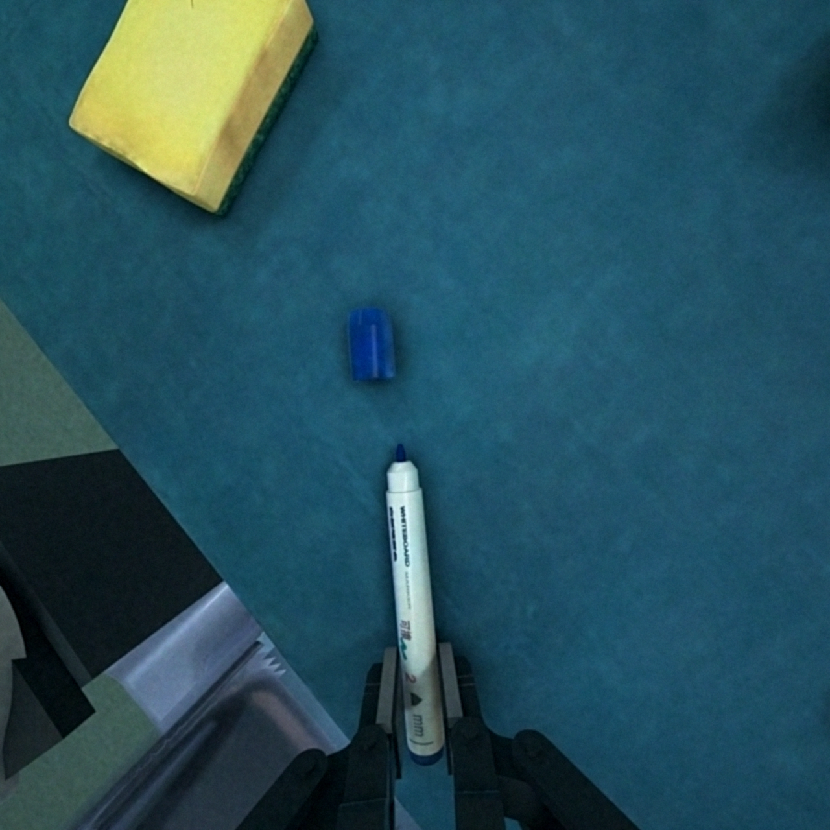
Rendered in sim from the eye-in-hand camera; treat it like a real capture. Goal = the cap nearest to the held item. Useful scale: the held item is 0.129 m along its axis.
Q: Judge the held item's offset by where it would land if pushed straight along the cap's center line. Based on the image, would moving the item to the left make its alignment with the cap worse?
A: No
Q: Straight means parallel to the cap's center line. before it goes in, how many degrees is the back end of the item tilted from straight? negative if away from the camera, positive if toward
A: +6°
